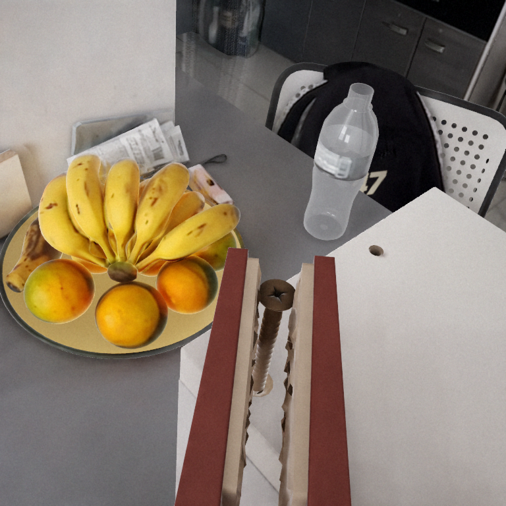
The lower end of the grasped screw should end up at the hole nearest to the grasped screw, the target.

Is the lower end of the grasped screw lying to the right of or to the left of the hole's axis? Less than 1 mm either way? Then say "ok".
ok
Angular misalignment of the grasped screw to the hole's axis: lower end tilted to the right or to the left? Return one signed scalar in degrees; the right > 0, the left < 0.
-0.1
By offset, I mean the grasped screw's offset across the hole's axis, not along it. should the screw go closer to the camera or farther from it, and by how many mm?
farther from the camera, 6.2 mm
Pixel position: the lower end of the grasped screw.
[254, 395]
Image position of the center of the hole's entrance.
[257, 382]
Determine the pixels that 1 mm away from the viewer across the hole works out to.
3.6
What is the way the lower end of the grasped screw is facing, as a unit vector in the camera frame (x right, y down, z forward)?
[-0.11, 0.69, 0.72]
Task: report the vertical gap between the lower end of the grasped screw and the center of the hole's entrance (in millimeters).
4.5 mm
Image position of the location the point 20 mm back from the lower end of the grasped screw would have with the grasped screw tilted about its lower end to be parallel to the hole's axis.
[265, 345]
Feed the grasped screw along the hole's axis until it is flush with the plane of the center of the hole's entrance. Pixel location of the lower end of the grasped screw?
[252, 405]
